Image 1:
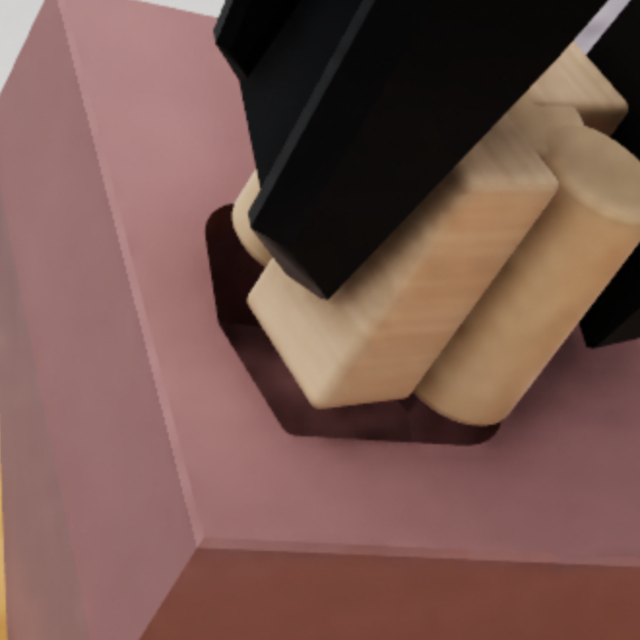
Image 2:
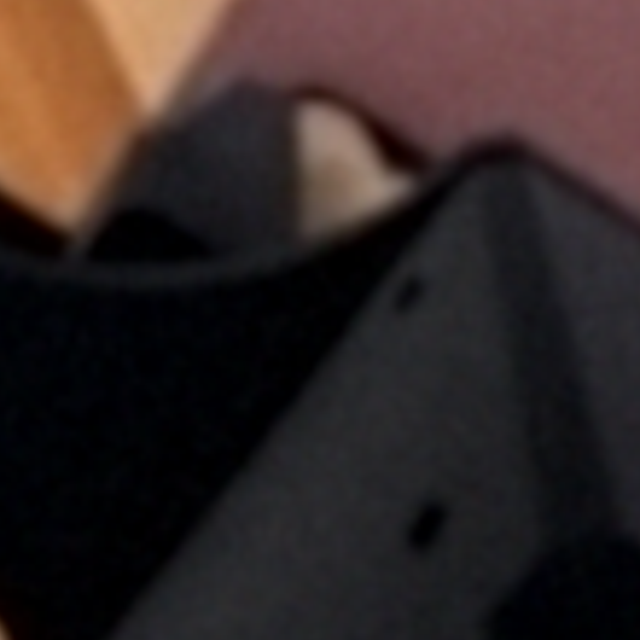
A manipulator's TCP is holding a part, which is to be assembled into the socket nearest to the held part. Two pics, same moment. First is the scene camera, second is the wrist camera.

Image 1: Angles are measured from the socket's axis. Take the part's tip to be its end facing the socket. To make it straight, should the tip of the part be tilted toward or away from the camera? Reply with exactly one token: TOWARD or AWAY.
AWAY

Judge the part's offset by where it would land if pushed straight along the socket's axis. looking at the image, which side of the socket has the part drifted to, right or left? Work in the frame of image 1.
right

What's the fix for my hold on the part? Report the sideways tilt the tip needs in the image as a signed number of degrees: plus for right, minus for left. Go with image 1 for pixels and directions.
2°
